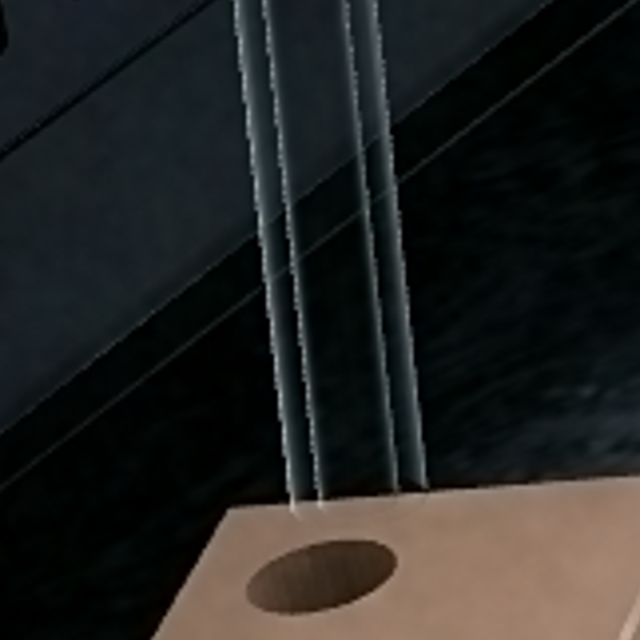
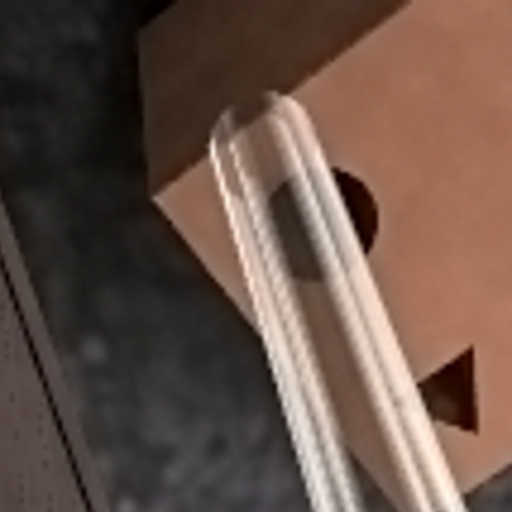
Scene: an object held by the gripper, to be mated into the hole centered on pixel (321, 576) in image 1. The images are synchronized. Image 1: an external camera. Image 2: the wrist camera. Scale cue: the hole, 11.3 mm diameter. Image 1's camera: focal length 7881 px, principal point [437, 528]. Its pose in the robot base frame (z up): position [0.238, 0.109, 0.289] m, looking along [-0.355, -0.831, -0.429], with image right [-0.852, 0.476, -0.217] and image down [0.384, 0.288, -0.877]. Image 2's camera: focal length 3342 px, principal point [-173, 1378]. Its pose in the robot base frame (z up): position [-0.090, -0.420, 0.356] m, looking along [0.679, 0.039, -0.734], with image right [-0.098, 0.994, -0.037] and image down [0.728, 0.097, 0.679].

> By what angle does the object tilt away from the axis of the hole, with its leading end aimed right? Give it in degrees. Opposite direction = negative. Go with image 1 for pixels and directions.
-7
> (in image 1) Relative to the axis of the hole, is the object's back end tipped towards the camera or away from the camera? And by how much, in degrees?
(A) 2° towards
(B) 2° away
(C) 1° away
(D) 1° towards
B
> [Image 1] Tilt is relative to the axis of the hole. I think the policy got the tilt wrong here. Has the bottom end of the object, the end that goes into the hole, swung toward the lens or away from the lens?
toward
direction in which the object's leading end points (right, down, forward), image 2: [0.01, -0.58, 0.82]
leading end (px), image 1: [359, 501]
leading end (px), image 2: [262, 147]
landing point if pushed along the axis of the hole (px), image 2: [262, 143]
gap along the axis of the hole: 1 mm
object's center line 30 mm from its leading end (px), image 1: [318, 121]
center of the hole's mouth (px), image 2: [319, 225]
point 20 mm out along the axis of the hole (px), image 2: [334, 317]
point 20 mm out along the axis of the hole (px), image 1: [258, 333]
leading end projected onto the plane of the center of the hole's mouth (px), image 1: [361, 511]
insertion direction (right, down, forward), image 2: [0.04, -0.68, 0.73]
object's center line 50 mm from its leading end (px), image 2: [320, 314]
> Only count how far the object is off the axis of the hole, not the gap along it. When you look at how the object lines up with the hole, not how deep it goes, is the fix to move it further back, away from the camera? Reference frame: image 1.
No
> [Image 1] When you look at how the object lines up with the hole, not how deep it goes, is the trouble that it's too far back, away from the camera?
Yes
